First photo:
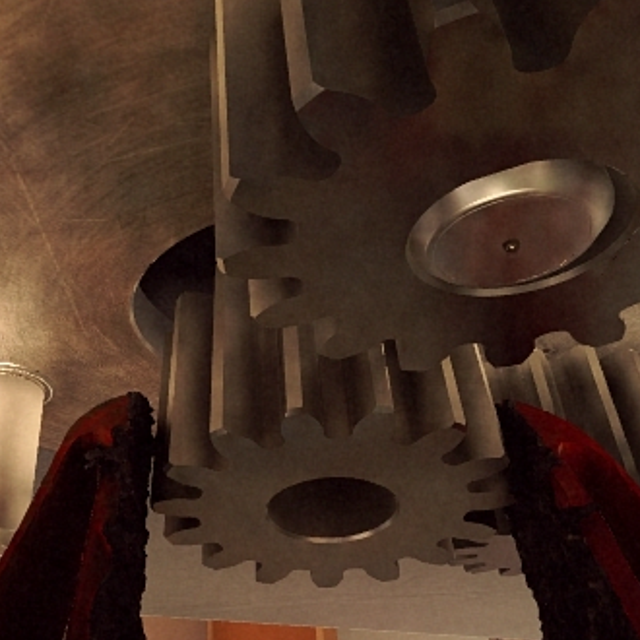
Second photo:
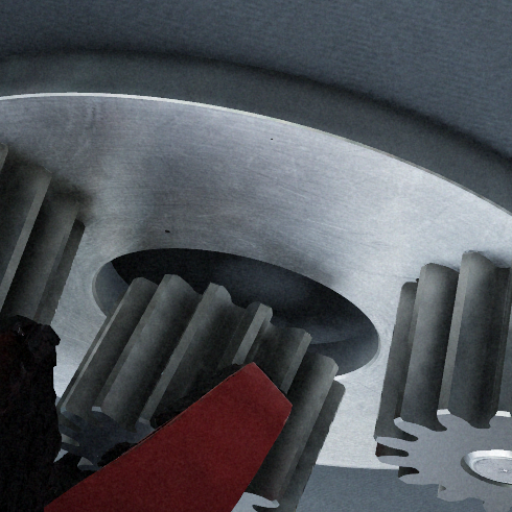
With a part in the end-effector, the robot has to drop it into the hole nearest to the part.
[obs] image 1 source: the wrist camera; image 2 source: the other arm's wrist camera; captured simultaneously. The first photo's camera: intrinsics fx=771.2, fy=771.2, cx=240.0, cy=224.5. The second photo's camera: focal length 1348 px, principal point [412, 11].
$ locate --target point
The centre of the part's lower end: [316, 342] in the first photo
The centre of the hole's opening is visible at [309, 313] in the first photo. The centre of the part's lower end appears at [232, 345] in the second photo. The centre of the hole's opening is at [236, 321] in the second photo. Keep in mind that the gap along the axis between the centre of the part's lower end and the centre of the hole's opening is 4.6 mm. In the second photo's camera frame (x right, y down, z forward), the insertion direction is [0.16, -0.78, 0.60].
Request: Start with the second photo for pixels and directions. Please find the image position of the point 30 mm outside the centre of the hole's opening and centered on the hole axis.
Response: [190, 490]
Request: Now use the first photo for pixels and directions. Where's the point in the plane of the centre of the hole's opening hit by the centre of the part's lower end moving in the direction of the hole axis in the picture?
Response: [313, 313]
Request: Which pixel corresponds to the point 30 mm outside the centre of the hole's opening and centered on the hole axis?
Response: [333, 528]
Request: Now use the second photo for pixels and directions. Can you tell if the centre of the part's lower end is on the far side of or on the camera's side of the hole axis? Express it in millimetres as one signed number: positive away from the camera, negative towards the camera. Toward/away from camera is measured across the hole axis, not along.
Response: -0.4
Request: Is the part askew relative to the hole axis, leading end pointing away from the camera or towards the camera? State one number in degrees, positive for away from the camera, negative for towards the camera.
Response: +1
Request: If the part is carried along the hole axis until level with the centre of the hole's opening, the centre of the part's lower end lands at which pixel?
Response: [238, 320]
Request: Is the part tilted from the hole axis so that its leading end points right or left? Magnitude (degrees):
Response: Right, 11°
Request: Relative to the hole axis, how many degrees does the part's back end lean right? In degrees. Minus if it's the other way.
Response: -11
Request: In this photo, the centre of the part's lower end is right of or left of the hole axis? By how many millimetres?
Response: Right, 0.5 mm
